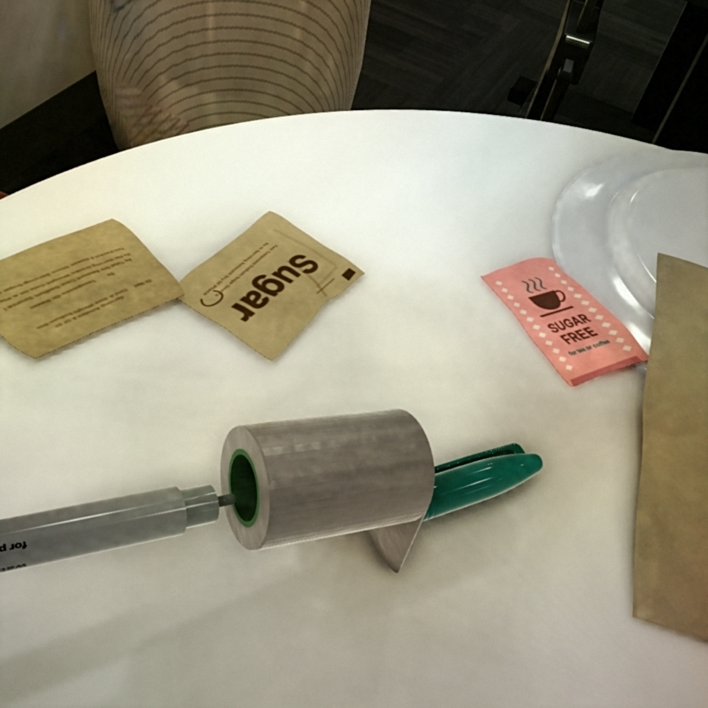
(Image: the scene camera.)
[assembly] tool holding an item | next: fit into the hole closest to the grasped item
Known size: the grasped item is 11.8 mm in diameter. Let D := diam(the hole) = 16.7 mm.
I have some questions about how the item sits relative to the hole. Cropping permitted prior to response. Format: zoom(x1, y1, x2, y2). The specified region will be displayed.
zoom(100, 380, 330, 610)
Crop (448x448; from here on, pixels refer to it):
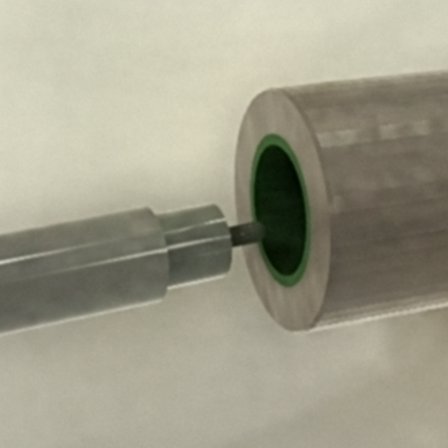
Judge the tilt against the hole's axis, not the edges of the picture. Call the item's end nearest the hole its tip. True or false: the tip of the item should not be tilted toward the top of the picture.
True
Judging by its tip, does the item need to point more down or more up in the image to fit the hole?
down
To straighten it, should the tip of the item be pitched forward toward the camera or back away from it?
The tip should be pitched forward toward the camera.
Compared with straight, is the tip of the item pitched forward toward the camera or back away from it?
The tip is pitched back away from the camera.
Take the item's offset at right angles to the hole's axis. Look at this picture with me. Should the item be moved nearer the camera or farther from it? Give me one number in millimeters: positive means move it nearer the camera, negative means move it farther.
+3 mm
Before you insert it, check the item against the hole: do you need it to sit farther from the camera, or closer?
Closer
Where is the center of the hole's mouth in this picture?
(279, 210)
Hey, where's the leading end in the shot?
(265, 230)
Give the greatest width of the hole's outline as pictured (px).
132
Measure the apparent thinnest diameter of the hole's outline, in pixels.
50
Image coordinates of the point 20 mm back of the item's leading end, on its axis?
(114, 260)
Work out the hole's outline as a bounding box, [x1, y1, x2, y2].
[254, 144, 306, 276]
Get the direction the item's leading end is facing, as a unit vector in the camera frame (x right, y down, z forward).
[0.84, -0.09, 0.54]
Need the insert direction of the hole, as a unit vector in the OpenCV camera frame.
[0.86, -0.05, 0.51]
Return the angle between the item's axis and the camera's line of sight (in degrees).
67
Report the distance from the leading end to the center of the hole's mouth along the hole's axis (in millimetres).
1
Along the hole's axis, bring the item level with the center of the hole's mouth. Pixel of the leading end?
(271, 229)
